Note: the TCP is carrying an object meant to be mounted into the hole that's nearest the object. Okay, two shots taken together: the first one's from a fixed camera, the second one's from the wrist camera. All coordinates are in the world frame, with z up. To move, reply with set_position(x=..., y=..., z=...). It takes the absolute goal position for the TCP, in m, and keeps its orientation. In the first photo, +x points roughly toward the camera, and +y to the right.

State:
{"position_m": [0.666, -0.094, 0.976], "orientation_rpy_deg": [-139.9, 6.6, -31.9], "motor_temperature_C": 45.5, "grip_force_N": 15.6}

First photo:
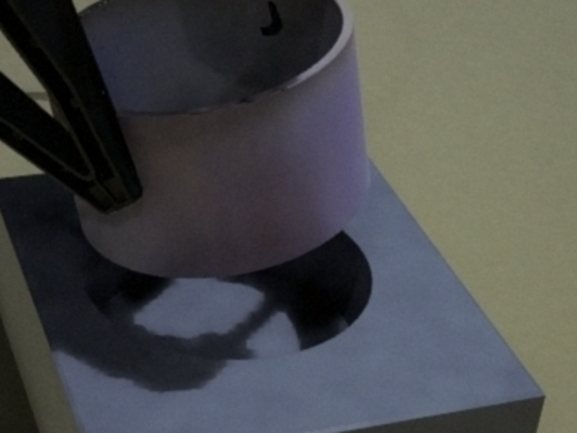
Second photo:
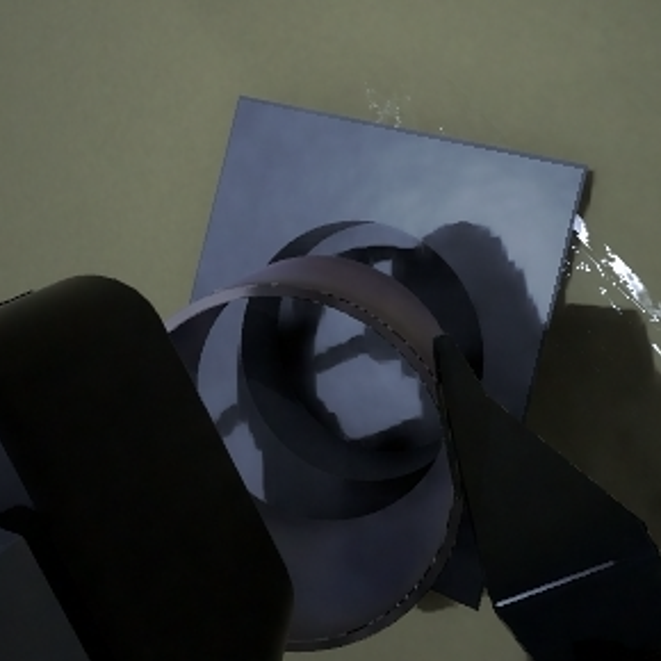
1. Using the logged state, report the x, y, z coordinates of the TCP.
[0.666, -0.094, 0.976]
